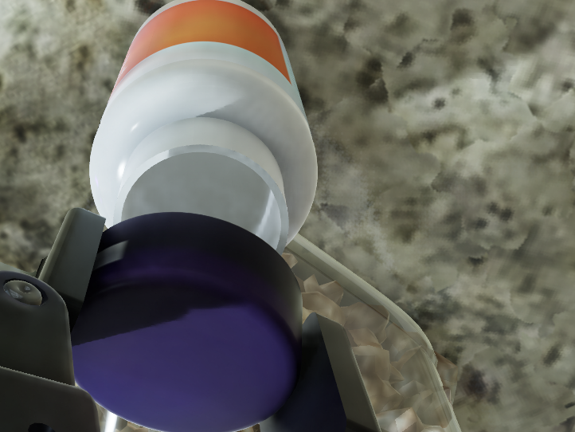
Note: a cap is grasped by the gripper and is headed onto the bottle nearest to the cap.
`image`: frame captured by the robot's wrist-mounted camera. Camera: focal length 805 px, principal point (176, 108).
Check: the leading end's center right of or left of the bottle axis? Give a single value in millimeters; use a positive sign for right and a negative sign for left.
-1.5

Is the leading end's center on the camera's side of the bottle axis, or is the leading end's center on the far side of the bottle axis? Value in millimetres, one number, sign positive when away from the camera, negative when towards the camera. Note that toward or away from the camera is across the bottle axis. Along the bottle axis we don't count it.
4.9

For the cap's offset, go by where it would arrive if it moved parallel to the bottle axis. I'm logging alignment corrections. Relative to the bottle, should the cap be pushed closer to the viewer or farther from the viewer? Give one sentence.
It should be pushed closer to the viewer.

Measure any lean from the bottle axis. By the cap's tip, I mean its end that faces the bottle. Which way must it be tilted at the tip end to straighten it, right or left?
left

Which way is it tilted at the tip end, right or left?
right

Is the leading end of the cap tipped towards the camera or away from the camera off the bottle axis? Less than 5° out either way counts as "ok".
Towards

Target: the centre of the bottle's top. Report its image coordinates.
(200, 226)

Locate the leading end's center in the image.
(188, 296)

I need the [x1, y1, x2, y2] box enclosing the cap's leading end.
[77, 209, 302, 370]

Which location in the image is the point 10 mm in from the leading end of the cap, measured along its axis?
(179, 341)

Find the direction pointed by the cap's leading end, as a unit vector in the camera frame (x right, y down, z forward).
[0.15, -0.56, 0.82]

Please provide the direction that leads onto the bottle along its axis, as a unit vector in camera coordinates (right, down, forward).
[0.05, -0.33, 0.94]

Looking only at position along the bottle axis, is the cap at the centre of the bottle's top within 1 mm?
No

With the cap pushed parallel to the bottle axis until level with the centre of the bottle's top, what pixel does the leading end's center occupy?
(191, 248)

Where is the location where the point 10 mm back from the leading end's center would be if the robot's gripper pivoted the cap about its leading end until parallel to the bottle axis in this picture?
(185, 329)

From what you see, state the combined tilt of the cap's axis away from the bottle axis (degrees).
15.9
